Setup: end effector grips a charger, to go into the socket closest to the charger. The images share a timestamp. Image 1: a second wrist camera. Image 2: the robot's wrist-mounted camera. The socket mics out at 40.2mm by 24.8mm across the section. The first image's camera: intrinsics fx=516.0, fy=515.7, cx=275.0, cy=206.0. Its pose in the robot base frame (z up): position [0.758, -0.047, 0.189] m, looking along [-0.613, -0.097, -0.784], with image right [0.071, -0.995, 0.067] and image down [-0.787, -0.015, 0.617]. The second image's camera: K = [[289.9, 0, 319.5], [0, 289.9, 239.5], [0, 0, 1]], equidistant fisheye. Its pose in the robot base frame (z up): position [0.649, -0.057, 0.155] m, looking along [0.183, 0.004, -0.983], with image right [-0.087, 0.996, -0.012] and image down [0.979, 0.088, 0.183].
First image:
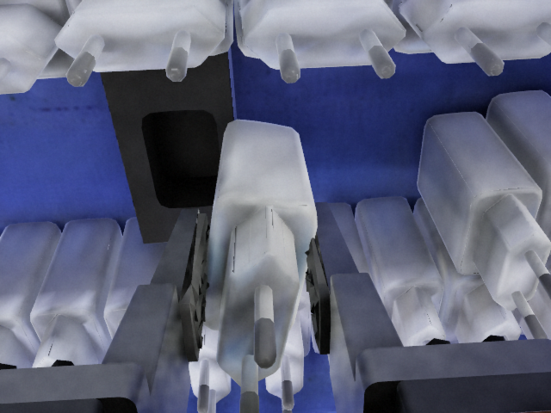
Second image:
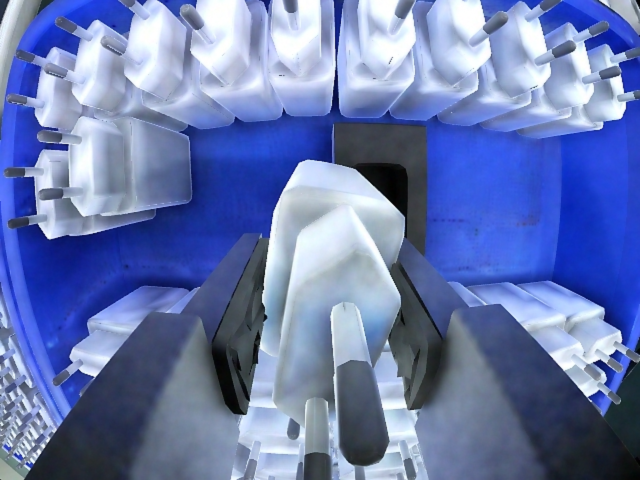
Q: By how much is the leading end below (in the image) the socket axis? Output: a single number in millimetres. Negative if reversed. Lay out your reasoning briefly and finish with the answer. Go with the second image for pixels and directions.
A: Leading end at [320, 215], socket at [378, 211]
Gap along the axis ≈ 13.0 mm
Pushed straight in, it lands at [321, 212]
Its miss has a component of 2.1 px down in the image
Scale that way ≈ 2.41 px/mm
Offset = 2.1 / 2.41 = 0.9 mm
Answer: 0.9
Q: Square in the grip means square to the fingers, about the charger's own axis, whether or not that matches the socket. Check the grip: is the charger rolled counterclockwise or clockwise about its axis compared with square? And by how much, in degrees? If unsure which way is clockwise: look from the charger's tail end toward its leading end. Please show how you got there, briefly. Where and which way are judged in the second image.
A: Across its leading end, its midline runs from [288, 210] to [352, 221]
Square in the fingers, that would run from [287, 216] to [353, 215]
So it's rolled about 12° clockwise
Answer: Clockwise, 12 deg
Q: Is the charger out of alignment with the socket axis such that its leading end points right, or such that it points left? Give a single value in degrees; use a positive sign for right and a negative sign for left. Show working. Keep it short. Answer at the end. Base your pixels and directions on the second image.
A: Leading end at [320, 215]
50 mm back along its center line: [324, 283]
If it were straight, that would be at [318, 241]
The difference has a component of 6.3 px right
At about 4.97 px/mm, that's 6.3 / 4.97 = 1.3 mm
Its tail end leans asin(1.3 / 50) = 1° that way, so its leading end points left
Answer: -1
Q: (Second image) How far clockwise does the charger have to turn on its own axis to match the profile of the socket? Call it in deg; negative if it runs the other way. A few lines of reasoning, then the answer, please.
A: Across its leading end, its midline runs from [288, 210] to [352, 221]
Matched to the socket, that would run from [287, 216] to [353, 215]
So it's rolled about 12° clockwise
Answer: -12
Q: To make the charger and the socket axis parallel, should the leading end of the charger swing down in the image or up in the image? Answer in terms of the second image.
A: Down
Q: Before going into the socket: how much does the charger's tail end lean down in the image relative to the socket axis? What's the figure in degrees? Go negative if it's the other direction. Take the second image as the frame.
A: 10
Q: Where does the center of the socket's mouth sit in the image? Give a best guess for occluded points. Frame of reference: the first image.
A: [185, 162]
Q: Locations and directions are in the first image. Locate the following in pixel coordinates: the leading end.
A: [255, 178]
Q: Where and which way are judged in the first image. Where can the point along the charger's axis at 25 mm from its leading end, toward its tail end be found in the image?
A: [255, 214]
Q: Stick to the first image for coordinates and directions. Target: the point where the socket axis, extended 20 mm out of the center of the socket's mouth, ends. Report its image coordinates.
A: [180, 196]
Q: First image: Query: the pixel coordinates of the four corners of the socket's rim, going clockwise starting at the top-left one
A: [138, 112], [214, 108], [225, 205], [159, 209]
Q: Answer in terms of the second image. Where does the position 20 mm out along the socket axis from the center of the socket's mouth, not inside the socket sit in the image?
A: [389, 216]
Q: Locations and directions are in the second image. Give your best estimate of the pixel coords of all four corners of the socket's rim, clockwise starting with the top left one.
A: [349, 162], [407, 163], [405, 257], [349, 258]
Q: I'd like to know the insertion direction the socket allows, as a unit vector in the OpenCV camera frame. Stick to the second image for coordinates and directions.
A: [0.01, -0.18, 0.98]
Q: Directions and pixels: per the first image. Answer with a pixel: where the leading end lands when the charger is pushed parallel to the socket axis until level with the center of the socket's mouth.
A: [253, 156]
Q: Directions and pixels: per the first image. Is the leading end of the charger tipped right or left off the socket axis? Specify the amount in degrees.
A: Right, 3 deg
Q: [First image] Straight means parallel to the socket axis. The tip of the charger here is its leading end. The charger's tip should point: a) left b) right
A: a
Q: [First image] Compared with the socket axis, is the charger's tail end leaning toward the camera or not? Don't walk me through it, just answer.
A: Yes
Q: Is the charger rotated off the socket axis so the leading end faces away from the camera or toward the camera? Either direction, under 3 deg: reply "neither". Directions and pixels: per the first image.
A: Away
